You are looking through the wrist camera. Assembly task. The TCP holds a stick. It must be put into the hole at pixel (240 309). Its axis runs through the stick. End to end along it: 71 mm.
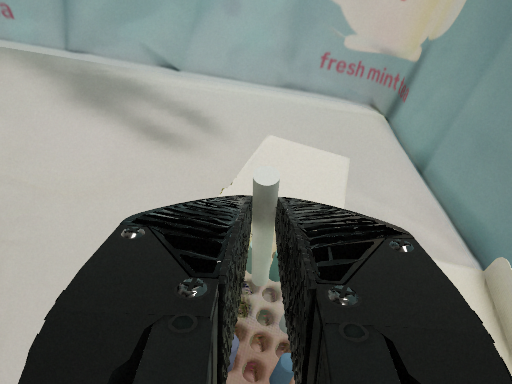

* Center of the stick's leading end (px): (259, 278)
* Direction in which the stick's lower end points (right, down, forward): [-0.02, 0.65, 0.76]
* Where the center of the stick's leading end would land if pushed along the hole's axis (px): (251, 305)

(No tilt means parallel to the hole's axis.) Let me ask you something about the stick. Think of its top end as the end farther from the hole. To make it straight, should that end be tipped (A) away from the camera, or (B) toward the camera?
A

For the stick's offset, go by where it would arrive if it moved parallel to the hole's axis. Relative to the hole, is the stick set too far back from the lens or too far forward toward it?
Too far back from the lens, 4.4 mm.

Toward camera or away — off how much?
4.4 mm away from the camera.

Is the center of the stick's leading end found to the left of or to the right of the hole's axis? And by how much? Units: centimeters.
0.44 cm right
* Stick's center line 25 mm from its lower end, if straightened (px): (271, 243)
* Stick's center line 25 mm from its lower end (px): (261, 250)

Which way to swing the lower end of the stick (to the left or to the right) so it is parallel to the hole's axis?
Left

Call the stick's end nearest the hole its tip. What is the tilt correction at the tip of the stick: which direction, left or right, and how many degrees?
Left, 7°
